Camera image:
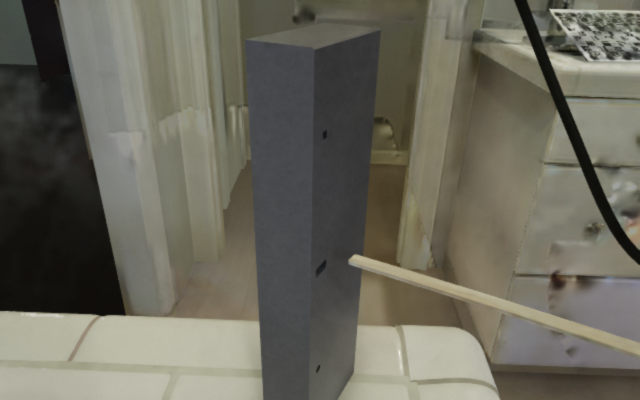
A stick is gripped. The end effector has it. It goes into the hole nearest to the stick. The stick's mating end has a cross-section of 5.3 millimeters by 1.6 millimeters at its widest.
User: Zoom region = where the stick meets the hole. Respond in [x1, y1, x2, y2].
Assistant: [250, 170, 430, 350]
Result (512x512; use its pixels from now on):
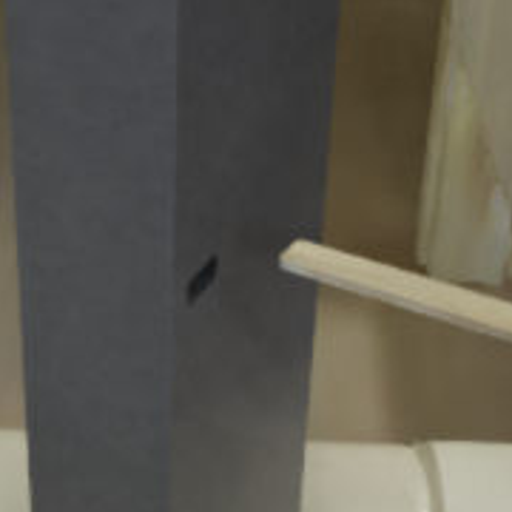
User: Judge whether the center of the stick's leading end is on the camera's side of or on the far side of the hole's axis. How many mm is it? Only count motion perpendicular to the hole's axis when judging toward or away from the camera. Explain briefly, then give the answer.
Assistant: Leading end at [288, 252], hole at [201, 280]
Gap along the axis ≈ 10.9 mm
Pushed straight in, it lands at [194, 222]
Its miss has a component of 25.2 px towards the camera
Scale that way ≈ 3.52 px/mm
Offset = 25.2 / 3.52 = 7.2 mm
Answer: 7.2 mm to the camera's side
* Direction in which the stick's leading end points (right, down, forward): [-0.87, -0.25, 0.41]
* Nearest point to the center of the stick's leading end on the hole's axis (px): [292, 311]
